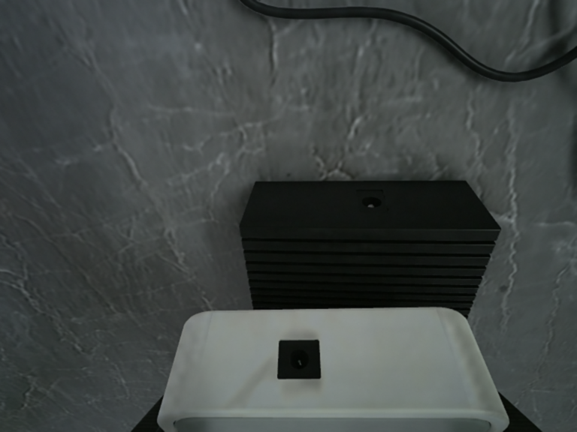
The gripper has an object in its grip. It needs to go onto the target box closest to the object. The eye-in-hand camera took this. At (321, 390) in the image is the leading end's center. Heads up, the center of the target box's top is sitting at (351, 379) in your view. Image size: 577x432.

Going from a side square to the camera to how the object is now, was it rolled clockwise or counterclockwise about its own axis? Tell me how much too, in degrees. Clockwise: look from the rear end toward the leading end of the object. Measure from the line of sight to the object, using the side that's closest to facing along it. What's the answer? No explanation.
Clockwise, 1°
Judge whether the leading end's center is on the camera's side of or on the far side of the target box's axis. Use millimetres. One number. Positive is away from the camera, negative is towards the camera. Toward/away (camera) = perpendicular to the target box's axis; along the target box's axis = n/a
-11.0
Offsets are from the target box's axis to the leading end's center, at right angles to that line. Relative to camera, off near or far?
Near
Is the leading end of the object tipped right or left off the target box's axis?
Left
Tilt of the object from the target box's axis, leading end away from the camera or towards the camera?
Towards
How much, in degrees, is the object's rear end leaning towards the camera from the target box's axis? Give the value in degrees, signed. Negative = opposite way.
-8
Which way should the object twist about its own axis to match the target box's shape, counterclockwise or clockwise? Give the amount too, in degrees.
0°
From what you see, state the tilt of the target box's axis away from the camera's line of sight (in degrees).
60°
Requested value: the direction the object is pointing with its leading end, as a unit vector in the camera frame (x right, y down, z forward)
[0.02, -0.67, 0.74]
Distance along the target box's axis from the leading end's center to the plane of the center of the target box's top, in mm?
10.7 mm
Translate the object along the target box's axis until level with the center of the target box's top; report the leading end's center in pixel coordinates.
(321, 361)
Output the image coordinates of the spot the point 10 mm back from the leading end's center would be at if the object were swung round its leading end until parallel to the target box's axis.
(321, 422)
